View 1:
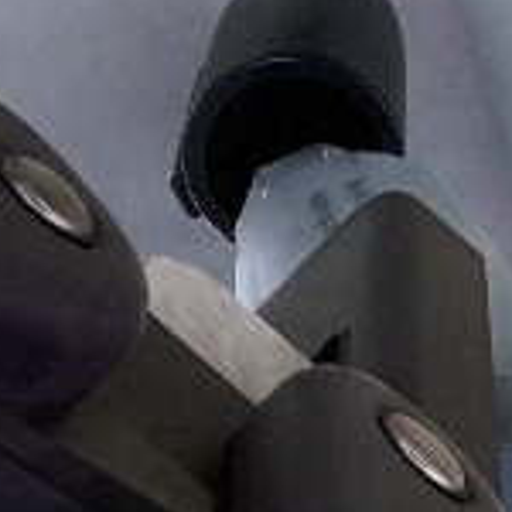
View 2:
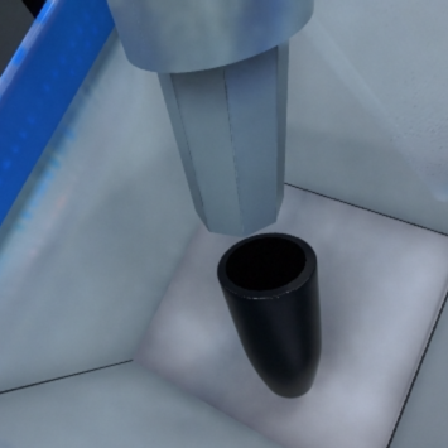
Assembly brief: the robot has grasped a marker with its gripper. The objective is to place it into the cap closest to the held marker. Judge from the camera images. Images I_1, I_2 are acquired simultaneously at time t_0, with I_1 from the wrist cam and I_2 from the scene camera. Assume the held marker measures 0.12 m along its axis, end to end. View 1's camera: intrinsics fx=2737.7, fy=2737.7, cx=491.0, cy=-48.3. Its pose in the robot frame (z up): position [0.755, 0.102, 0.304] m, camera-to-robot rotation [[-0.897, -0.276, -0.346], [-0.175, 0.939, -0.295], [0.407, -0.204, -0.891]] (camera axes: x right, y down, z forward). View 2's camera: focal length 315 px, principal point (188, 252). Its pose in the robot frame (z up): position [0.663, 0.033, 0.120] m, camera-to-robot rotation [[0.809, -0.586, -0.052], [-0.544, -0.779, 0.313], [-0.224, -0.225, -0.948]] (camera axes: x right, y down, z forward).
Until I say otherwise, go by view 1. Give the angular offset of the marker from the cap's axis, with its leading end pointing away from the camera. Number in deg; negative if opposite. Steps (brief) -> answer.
Leading end at (322, 228)
10 mm back along its center line: (329, 247)
If it were straight, that would be at (317, 273)
The difference has a component of 26.1 px towards the camera
At about 10.2 px/mm, that's 26.1 / 10.2 = 2.6 mm
Its back end leans asin(2.6 / 10) = 15° that way, so its leading end points away from the camera
=> 15

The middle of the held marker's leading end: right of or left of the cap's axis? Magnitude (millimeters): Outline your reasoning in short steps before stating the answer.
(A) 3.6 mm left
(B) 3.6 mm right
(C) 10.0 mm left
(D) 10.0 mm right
Leading end at (322, 228), cap at (293, 160)
Gap along the axis ≈ 17.8 mm
Pushed straight in, it lands at (330, 156)
Its miss has a component of 36.1 px right
Scale that way ≈ 10.07 px/mm
Offset = 36.1 / 10.07 = 3.6 mm
=> B
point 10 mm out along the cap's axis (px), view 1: (287, 200)
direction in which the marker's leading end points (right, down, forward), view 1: [-0.13, -0.07, 0.99]
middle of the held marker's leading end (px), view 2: (238, 204)
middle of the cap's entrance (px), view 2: (264, 261)
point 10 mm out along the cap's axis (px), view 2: (256, 226)
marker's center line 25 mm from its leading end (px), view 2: (220, 62)
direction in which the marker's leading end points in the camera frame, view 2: [0.22, 0.59, 0.78]
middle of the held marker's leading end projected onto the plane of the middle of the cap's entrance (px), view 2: (255, 272)
